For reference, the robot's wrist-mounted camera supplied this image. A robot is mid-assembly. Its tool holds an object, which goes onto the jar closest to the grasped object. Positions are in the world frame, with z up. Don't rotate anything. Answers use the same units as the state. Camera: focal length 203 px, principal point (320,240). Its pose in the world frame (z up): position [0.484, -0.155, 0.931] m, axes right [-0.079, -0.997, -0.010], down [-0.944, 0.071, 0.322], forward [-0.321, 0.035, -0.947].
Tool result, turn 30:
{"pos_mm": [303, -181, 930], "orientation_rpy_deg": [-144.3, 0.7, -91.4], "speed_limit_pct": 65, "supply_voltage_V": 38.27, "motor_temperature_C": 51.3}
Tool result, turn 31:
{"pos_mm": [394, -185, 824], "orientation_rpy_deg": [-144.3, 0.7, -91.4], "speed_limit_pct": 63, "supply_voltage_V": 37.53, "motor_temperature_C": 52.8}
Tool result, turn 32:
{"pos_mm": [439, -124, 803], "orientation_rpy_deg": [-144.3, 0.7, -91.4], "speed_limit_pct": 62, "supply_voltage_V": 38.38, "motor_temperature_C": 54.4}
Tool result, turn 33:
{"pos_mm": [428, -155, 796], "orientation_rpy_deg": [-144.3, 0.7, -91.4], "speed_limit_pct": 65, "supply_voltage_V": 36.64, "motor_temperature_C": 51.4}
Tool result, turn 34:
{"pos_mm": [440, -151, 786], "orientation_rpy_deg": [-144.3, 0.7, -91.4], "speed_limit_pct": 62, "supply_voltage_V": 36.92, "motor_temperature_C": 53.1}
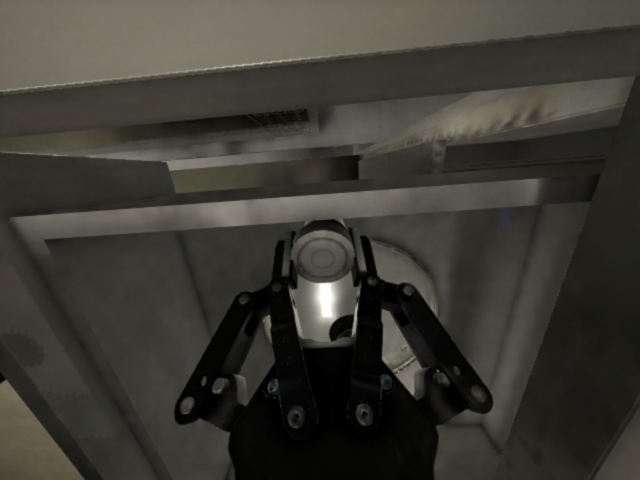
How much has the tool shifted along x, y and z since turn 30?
[137, 30, -144]

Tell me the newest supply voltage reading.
36.92 V

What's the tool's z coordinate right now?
786 mm

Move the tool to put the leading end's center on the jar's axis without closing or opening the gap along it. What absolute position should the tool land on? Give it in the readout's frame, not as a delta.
[434, -153, 786]
